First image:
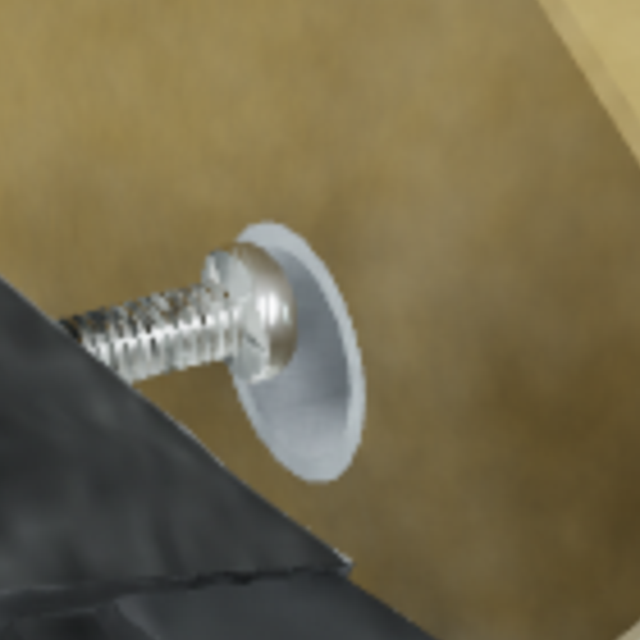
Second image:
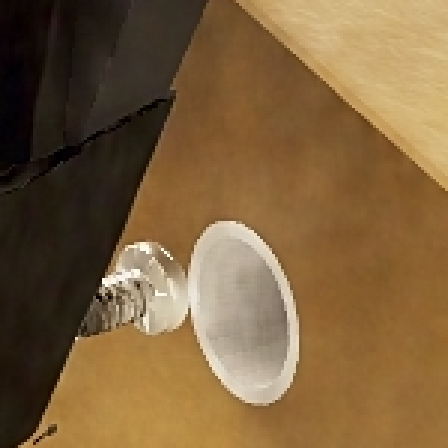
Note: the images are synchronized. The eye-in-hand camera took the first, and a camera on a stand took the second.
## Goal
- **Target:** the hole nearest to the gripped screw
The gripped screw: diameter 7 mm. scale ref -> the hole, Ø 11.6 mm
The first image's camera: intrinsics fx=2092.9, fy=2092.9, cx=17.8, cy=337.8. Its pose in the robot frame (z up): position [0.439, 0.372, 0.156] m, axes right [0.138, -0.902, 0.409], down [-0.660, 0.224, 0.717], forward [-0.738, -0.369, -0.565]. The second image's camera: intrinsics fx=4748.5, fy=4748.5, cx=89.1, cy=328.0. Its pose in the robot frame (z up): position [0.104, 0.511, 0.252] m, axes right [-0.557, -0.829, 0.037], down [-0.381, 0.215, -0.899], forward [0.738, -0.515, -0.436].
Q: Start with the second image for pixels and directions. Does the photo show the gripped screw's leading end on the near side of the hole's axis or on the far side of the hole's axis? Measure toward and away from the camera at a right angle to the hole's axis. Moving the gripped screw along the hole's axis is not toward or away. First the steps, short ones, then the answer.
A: The second image: leading end at [171, 281], hole at [242, 313]
The first image: leading end at [280, 302], hole at [289, 353]
Let g be the gap along the axis, d the offset away from the second image's camera, and s the offset downward in the second image
s ≈ -3.7 mm
In the second image it looks 4.6 mm out along the axis: 0.84 g + 0.54 d = 4.6
In the first image it looks -2.6 mm across the axis (down is positive): -0.91 d - 0.41 s = -2.6
Solving: g = 2.6 mm, d = 4.5 mm
Answer: far side
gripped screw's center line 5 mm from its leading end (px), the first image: [190, 326]
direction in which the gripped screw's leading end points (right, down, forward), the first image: [0.92, -0.24, 0.30]
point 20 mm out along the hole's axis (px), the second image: [17, 372]
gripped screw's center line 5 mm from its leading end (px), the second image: [118, 299]
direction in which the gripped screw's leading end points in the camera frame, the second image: [0.79, -0.27, 0.54]
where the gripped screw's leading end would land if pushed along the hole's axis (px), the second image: [199, 273]
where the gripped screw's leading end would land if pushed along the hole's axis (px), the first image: [323, 291]
